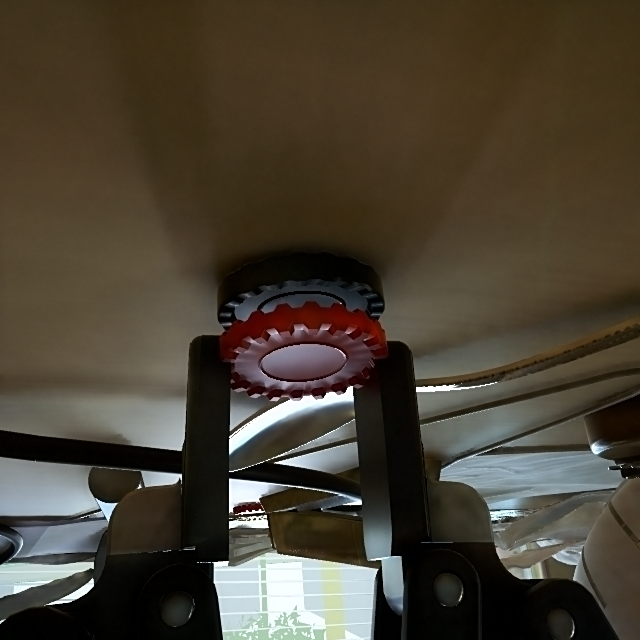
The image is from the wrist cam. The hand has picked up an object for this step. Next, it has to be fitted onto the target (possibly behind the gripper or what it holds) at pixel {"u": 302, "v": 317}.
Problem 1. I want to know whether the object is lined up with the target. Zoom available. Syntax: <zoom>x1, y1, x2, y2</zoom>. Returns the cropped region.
<zoom>140, 120, 470, 450</zoom>
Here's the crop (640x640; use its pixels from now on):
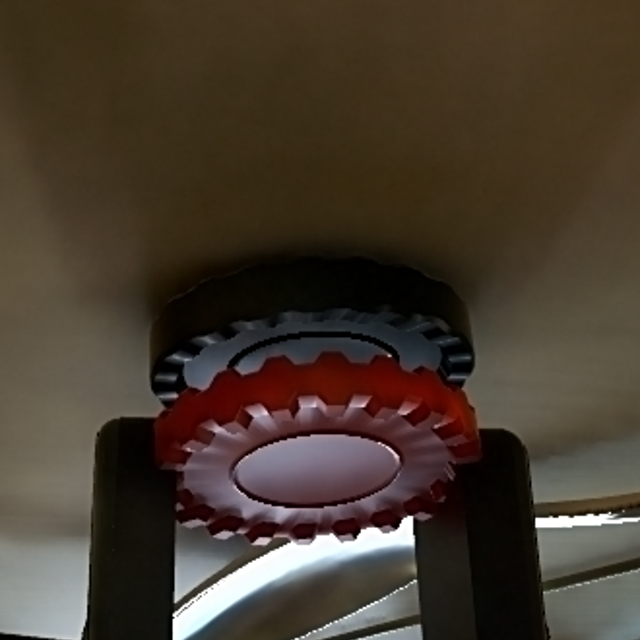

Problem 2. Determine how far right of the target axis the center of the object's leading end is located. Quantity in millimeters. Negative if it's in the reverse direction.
-0.4

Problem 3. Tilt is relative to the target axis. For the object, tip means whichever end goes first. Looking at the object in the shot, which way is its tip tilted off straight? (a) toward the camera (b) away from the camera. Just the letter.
b

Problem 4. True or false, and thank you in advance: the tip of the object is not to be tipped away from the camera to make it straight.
True

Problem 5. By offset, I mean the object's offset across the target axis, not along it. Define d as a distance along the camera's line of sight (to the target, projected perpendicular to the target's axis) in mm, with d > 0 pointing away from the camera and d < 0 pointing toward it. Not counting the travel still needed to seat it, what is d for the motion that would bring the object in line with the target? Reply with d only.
-1.7

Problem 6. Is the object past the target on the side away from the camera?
Yes

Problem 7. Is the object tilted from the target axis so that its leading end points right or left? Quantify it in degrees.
left, 1°

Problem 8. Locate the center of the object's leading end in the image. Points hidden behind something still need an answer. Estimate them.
(313, 434)

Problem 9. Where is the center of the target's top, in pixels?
(314, 383)

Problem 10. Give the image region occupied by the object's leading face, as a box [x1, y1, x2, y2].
[150, 349, 474, 501]

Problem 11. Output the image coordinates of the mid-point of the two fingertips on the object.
(305, 450)

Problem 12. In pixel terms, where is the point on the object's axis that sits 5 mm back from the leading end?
(317, 480)

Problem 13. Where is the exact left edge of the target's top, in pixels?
(150, 395)

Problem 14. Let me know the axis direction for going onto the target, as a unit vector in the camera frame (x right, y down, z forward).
[-0.08, -0.92, 0.39]

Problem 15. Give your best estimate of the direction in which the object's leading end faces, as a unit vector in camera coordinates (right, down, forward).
[-0.09, -0.87, 0.49]

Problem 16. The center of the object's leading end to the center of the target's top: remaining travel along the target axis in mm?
4.7 mm

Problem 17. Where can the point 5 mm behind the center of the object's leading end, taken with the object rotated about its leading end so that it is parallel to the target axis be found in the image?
(317, 482)
